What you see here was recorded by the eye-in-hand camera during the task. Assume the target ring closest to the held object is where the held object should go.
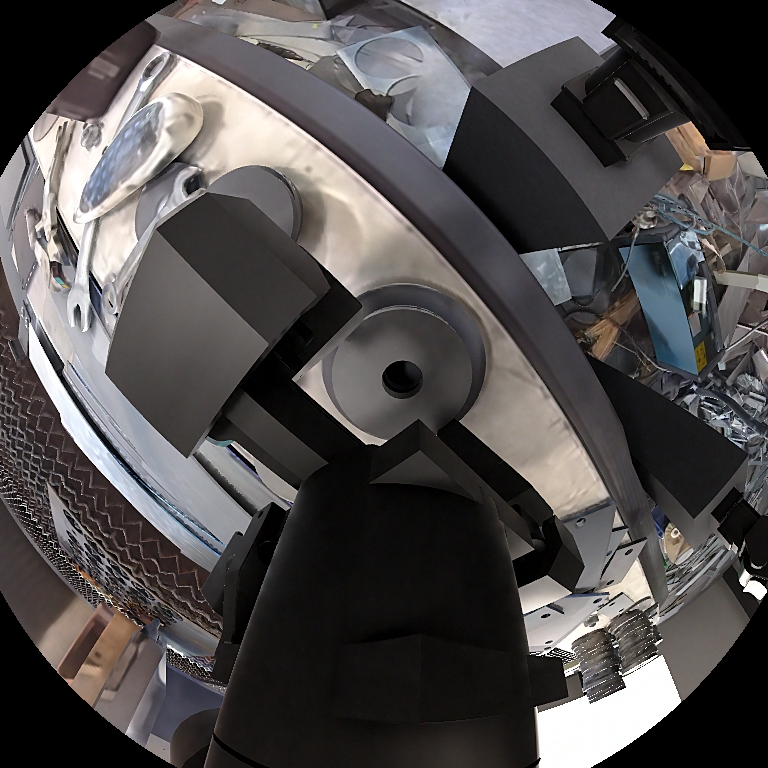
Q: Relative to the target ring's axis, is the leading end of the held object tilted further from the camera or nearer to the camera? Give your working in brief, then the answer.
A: Leading end at (402, 374)
10 mm back along its center line: (402, 382)
If it were straight, that would be at (401, 380)
The difference has a component of 1.2 px further from the camera
At about 1.84 px/mm, that's 1.2 / 1.84 = 0.7 mm
Its rear end leans asin(0.7 / 10) = 4° that way, so its leading end points nearer to the camera
Answer: nearer

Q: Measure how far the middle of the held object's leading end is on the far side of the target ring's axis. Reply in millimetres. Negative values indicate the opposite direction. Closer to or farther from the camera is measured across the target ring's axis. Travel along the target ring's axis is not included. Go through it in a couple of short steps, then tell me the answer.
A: Leading end at (402, 374), target ring at (403, 372)
Gap along the axis ≈ 6.7 mm
Pushed straight on, it lands at (402, 371)
Its miss has a component of 0.7 px nearer to the camera
Scale that way ≈ 1.69 px/mm
Offset = 0.7 / 1.69 = 0.4 mm
Answer: -0.4

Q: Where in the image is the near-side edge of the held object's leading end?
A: (404, 306)

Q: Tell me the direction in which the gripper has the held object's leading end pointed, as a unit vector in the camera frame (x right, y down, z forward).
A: [0.02, -0.40, 0.92]
